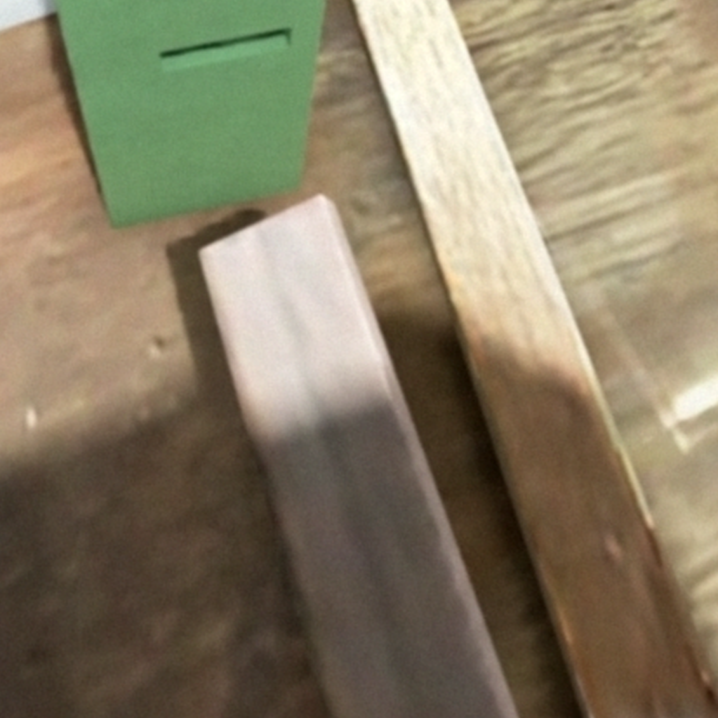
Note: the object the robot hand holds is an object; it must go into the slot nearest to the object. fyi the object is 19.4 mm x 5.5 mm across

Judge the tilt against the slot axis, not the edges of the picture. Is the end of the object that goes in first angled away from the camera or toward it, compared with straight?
toward
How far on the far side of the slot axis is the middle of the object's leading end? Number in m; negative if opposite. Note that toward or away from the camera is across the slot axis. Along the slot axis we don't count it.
0.003
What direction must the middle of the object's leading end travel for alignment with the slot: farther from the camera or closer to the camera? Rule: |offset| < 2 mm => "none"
Closer
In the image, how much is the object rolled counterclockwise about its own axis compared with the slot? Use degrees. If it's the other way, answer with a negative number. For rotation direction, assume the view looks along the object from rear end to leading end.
25
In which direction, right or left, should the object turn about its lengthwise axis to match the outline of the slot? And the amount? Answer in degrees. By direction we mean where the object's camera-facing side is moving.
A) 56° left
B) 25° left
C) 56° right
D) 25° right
D
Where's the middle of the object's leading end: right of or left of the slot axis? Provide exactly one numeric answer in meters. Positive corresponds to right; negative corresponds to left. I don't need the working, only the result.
0.000
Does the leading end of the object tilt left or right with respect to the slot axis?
Left
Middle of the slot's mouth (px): (226, 49)
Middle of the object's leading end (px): (265, 225)
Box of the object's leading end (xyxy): [196, 192, 333, 256]
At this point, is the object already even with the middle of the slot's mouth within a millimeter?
No
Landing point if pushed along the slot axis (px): (226, 59)
